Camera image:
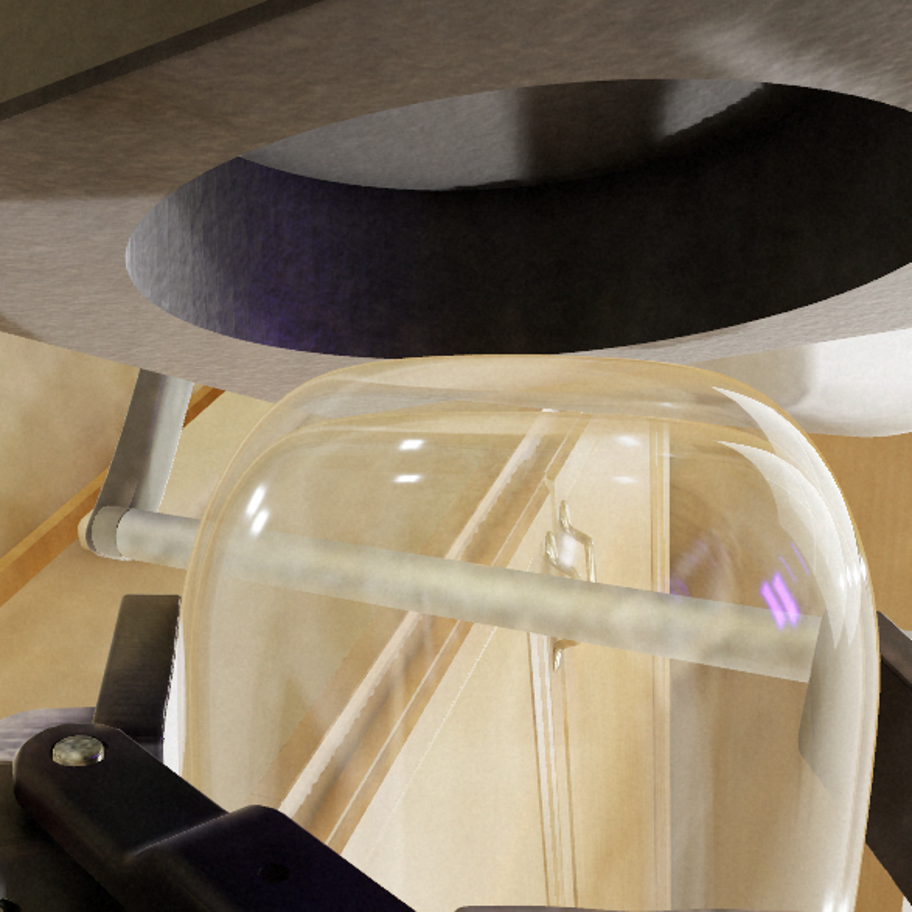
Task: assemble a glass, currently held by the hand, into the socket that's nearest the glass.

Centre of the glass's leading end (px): (522, 375)
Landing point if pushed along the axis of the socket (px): (520, 321)
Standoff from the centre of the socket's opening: 7 mm
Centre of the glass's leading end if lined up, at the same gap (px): (533, 327)
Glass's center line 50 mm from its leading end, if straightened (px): (542, 784)

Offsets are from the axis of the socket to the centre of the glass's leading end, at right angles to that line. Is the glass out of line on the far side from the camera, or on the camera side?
On the far side from the camera, 23 mm.

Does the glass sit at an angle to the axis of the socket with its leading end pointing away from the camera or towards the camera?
Towards

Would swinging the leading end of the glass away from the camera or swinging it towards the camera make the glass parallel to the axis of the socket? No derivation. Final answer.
Away

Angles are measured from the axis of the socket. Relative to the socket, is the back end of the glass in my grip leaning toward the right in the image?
No

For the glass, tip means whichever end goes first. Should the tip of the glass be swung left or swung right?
It should be swung left.
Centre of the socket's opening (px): (530, 263)

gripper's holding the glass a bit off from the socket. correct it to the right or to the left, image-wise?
to the right

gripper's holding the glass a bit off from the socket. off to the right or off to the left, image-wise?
to the left
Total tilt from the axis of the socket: 8°
